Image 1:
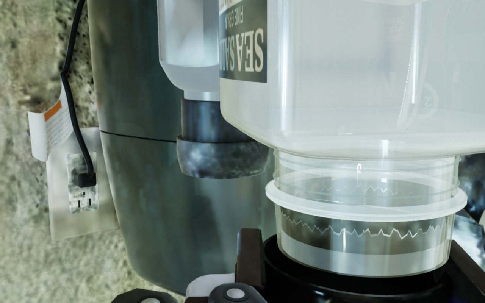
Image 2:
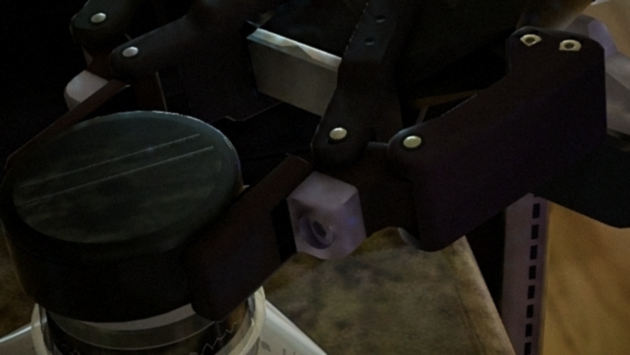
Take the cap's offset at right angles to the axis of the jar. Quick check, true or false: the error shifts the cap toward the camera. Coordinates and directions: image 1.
True
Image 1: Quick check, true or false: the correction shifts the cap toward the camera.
False
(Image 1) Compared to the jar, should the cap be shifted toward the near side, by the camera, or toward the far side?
Toward the far side, 1.1 mm.
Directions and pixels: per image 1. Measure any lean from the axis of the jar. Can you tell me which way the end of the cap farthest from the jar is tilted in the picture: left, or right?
Left
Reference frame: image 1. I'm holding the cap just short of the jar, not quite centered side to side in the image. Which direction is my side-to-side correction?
Rightward.
